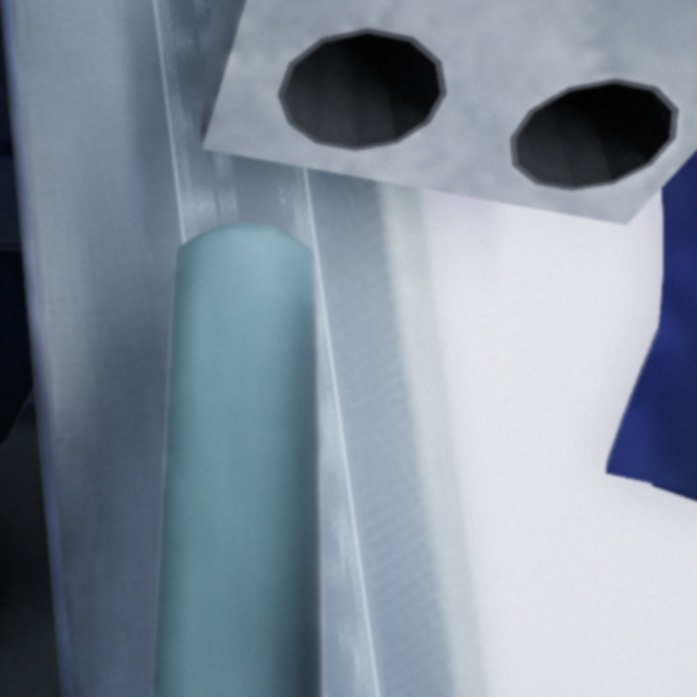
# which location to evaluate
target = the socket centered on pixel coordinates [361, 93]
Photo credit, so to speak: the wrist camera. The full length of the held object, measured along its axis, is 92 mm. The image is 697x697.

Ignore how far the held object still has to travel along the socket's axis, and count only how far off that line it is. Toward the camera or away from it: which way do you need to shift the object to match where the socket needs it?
Toward

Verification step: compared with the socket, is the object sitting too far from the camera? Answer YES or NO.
YES

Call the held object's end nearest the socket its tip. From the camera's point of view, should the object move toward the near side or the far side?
Toward the near side.

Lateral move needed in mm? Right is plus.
15.2 mm

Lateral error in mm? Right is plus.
-15.2 mm

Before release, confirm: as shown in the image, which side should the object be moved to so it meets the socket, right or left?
Right

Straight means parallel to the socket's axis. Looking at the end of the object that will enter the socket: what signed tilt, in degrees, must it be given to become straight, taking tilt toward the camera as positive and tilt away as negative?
-16°

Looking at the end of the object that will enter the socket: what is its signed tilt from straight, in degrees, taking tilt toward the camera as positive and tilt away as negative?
16°
